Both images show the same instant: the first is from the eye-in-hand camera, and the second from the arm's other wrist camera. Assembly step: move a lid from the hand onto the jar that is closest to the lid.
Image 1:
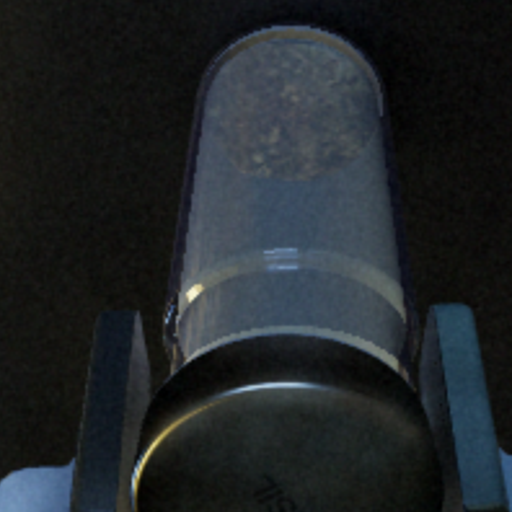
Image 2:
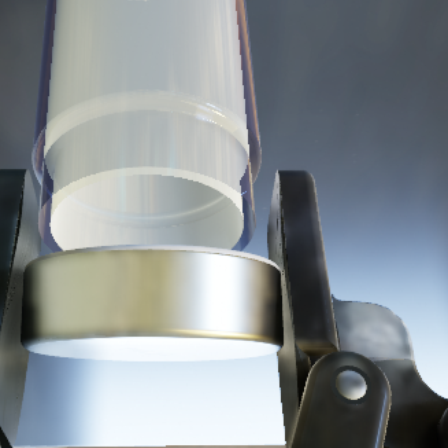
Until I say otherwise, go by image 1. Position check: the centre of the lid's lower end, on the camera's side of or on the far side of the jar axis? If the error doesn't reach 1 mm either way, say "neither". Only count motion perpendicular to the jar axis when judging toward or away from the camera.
neither

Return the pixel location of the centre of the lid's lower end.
(285, 453)

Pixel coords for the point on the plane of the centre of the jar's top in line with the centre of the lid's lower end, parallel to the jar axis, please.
(286, 351)

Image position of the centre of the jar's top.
(291, 350)

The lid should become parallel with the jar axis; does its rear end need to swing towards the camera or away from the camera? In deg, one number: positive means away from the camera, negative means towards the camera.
+17

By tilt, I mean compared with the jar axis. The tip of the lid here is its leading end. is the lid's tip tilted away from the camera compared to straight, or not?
yes

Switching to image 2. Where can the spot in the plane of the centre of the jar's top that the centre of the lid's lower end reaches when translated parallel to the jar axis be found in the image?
(151, 173)

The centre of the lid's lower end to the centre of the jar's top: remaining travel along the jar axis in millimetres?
20.8 mm

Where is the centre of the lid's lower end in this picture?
(152, 271)

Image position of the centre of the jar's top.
(146, 174)

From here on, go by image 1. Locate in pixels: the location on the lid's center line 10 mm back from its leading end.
(286, 495)

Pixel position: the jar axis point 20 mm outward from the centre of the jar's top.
(291, 447)

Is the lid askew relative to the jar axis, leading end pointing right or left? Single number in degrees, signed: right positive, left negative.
-1

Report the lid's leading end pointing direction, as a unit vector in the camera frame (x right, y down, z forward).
[-0.05, -0.30, 0.95]

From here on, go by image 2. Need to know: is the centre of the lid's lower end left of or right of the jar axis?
Right

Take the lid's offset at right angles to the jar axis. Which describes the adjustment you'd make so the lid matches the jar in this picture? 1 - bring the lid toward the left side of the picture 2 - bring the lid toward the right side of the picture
1
